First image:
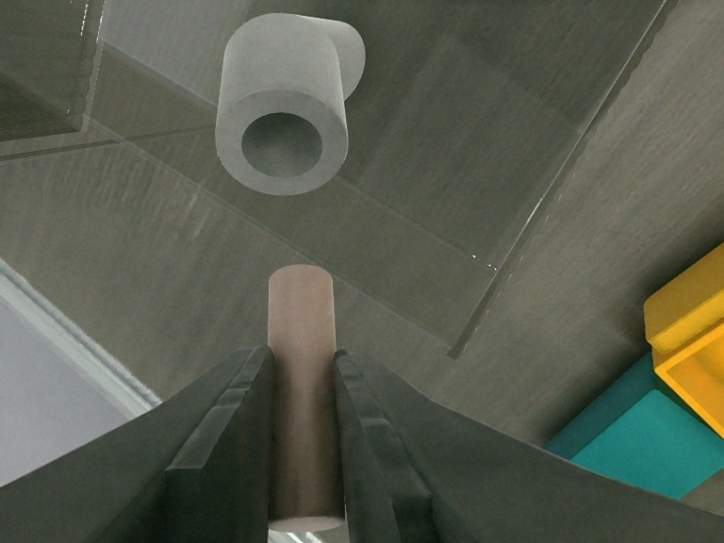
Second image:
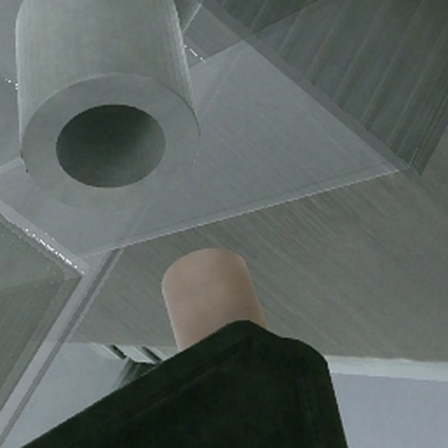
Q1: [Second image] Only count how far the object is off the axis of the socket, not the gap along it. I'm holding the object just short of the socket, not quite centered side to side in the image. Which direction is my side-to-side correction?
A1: Leftward.
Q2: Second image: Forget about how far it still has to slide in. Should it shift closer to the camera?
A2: Yes
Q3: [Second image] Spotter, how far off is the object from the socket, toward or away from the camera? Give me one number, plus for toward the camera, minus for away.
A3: -1.4 mm
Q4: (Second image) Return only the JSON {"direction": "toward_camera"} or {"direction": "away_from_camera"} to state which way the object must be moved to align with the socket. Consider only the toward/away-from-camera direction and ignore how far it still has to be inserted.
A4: {"direction": "toward_camera"}
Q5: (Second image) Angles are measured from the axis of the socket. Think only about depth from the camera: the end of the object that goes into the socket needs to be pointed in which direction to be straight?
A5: Away from the camera
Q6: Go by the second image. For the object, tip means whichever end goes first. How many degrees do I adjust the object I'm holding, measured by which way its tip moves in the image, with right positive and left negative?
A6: 6°
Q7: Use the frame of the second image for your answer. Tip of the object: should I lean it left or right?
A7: Right.
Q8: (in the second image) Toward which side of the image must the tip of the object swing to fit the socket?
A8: Right
